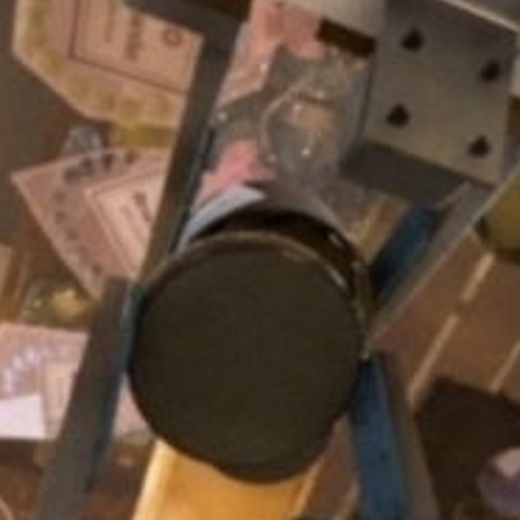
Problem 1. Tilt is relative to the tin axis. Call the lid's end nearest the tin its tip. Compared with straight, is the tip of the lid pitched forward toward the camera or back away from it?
The tip is pitched back away from the camera.

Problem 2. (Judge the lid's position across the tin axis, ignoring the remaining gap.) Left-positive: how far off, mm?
10.2 mm

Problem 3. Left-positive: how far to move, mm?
-10.2 mm

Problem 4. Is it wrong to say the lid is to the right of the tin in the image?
Yes

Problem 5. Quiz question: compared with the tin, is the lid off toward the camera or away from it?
Away from it

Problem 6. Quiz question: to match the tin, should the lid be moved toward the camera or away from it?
Toward it

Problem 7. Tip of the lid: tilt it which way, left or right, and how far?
5.3° to the right

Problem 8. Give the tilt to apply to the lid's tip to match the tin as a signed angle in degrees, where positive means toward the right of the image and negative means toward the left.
+5.3°
